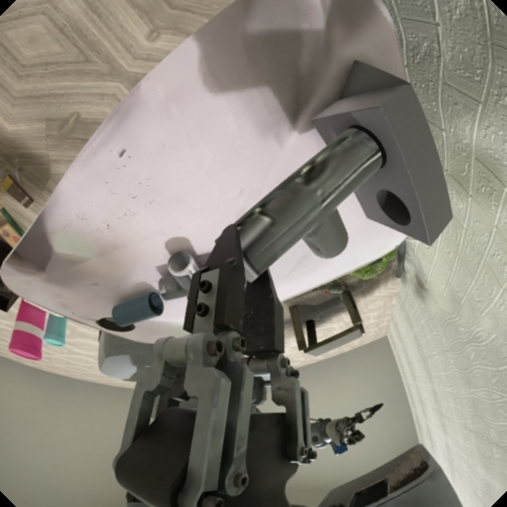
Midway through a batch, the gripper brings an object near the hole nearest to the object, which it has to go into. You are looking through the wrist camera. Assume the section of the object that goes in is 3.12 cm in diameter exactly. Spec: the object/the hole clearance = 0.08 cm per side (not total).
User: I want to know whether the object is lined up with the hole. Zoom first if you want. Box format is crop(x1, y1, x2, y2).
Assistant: crop(200, 30, 450, 280)
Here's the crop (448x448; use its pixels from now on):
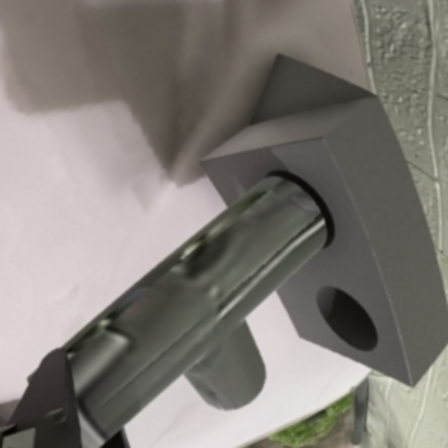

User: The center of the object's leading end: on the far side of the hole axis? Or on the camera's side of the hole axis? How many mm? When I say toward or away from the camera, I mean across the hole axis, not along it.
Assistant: 3.3 mm to the far side

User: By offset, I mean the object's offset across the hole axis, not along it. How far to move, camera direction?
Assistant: 3.3 mm toward the camera.

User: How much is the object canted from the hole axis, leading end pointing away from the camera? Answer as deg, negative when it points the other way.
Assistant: 1.3

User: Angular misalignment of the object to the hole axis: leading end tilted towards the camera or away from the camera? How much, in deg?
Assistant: 1.3 degrees away
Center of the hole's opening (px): (297, 210)
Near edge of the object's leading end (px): (311, 196)
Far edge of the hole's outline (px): (280, 225)
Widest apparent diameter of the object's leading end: 89 px
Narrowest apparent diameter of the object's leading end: 47 px
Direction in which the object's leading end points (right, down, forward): [0.75, -0.66, -0.03]

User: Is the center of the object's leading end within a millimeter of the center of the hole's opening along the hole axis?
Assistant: Yes
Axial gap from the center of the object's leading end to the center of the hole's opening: 0.4 mm
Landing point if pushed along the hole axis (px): (293, 212)
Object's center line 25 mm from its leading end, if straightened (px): (246, 253)
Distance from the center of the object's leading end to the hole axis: 3.3 mm
